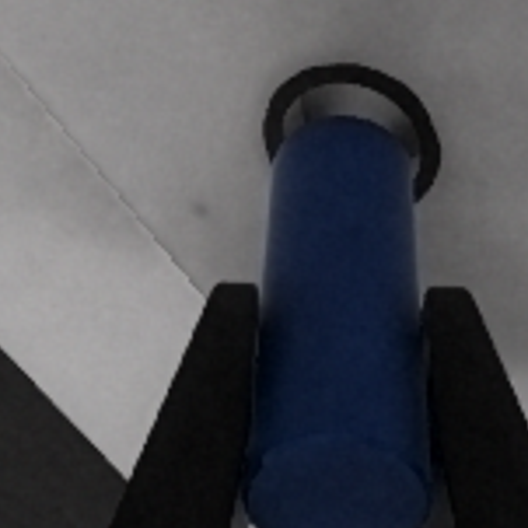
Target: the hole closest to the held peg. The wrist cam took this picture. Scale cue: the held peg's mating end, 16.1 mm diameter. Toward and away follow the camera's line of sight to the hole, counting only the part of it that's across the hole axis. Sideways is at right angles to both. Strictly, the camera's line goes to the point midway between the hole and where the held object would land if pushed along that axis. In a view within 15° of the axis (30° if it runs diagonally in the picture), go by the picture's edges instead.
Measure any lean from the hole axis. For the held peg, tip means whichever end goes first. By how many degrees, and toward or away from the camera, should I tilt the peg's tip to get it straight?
6 degrees, toward the camera.

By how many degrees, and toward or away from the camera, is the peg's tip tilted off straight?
6 degrees, away from the camera.

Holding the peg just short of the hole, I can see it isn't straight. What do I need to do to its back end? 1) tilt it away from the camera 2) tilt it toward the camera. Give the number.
1

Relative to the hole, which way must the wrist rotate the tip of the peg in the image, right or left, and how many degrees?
Right, 13 degrees

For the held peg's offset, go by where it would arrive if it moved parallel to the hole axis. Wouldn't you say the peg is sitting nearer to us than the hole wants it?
Yes
